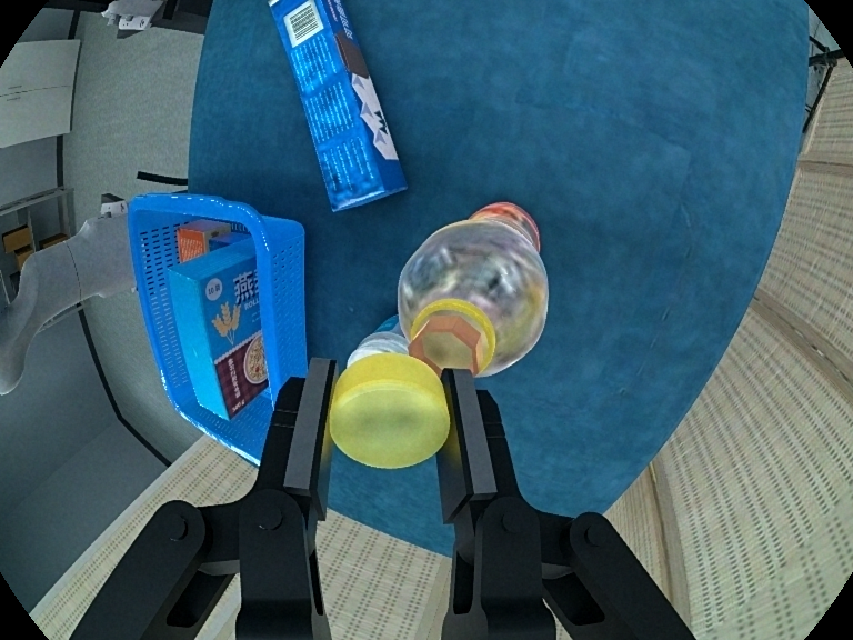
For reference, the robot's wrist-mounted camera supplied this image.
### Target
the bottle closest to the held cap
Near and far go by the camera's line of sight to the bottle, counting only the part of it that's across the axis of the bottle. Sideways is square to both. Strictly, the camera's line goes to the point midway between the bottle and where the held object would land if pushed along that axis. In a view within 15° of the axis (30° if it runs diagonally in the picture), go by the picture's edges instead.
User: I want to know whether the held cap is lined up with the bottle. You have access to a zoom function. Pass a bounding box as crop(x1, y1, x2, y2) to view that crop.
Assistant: crop(270, 260, 520, 510)
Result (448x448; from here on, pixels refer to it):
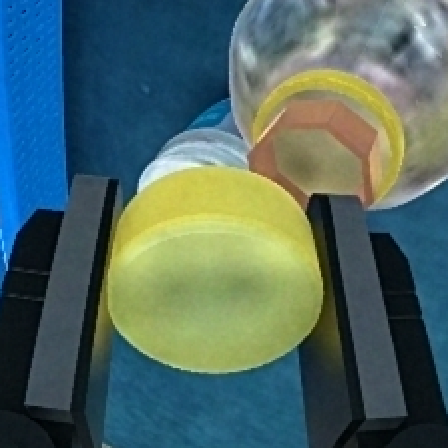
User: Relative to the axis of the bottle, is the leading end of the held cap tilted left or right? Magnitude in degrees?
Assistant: Left, 20 deg
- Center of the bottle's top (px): [309, 179]
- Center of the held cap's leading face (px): [214, 245]
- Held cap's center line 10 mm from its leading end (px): [214, 290]
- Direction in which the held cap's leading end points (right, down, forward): [-0.09, -0.44, 0.89]
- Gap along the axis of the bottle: 23.4 mm
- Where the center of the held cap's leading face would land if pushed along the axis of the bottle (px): [263, 169]
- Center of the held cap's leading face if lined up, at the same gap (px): [268, 259]
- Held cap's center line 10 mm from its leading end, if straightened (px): [186, 286]
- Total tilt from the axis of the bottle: 22 deg
